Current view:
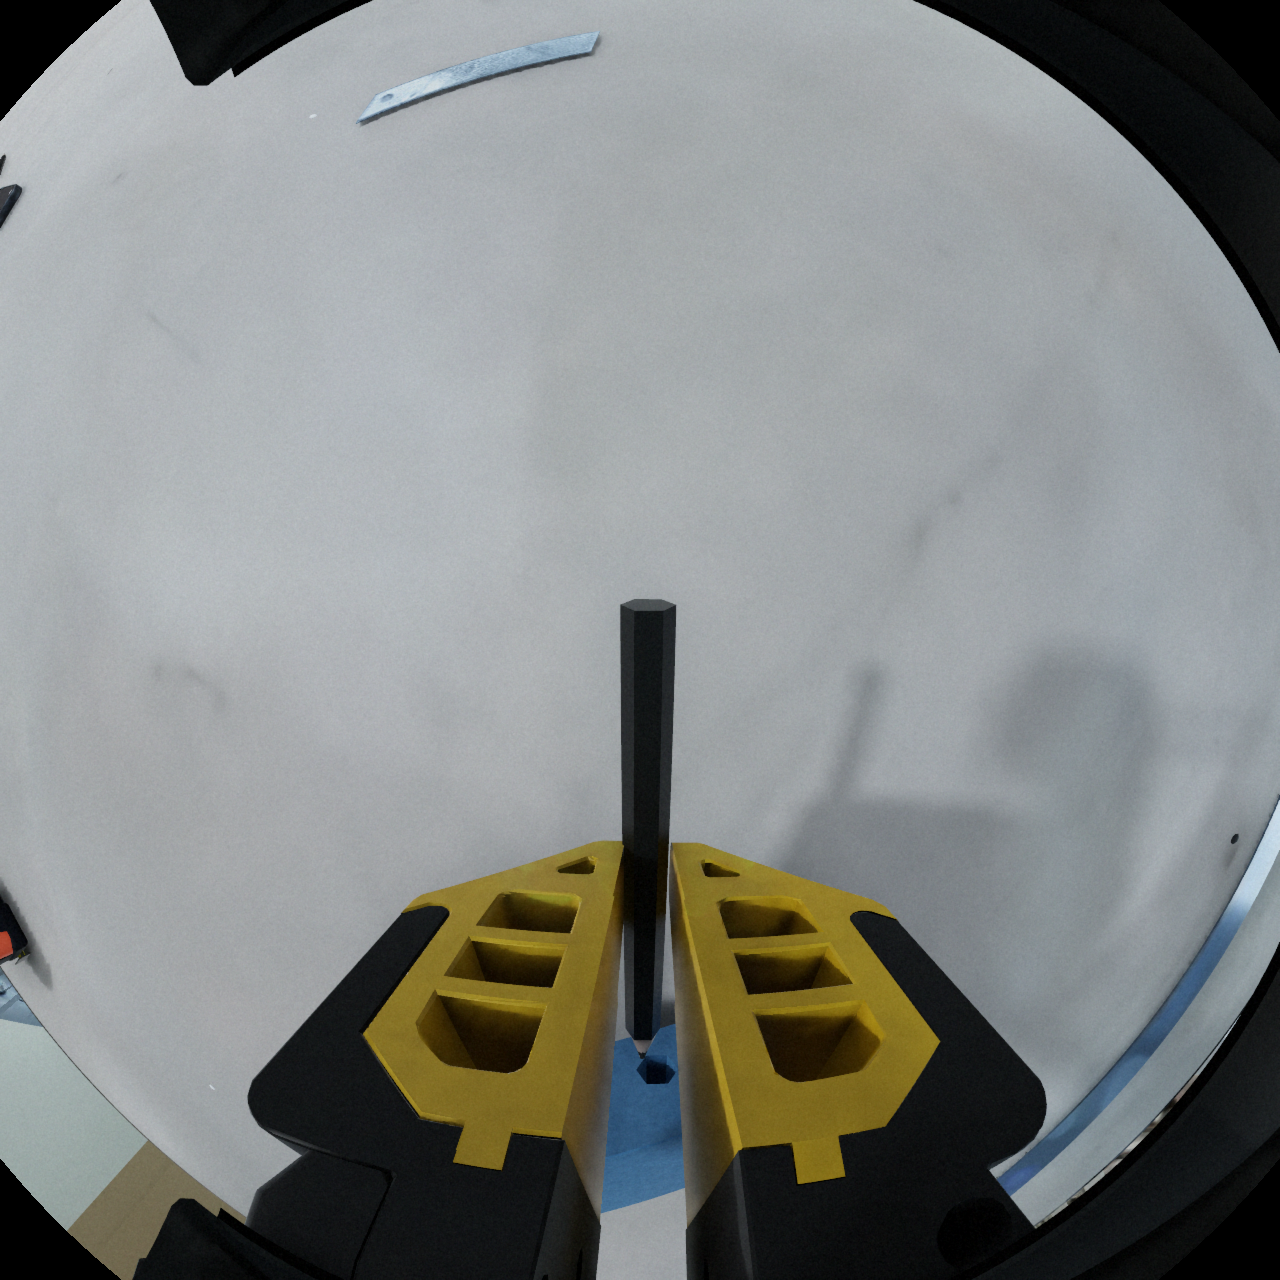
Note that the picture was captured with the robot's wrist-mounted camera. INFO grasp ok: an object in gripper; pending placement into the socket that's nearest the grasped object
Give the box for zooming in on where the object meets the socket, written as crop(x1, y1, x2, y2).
crop(570, 970, 720, 1120)
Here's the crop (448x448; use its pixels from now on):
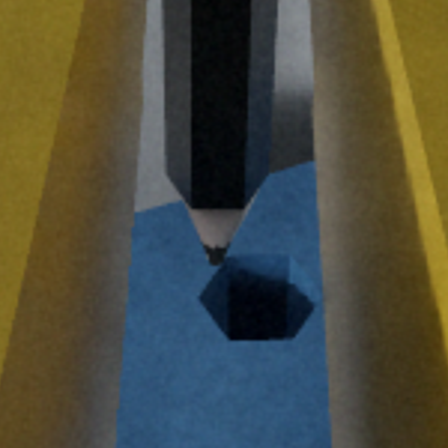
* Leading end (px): (215, 260)
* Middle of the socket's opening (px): (260, 296)
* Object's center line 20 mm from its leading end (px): (218, 122)
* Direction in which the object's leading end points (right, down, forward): [-0.01, 0.95, 0.30]
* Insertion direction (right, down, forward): [0.00, 0.96, 0.29]
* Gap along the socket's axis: 10.2 mm
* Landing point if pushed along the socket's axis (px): (216, 318)

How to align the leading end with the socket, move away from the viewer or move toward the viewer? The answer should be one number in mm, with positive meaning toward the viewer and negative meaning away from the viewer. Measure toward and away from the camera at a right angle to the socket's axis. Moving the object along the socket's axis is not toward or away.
-2.3

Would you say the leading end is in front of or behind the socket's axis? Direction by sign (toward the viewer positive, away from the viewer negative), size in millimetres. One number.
2.3

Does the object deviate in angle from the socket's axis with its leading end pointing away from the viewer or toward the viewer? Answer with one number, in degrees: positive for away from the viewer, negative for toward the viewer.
0
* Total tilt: 1°
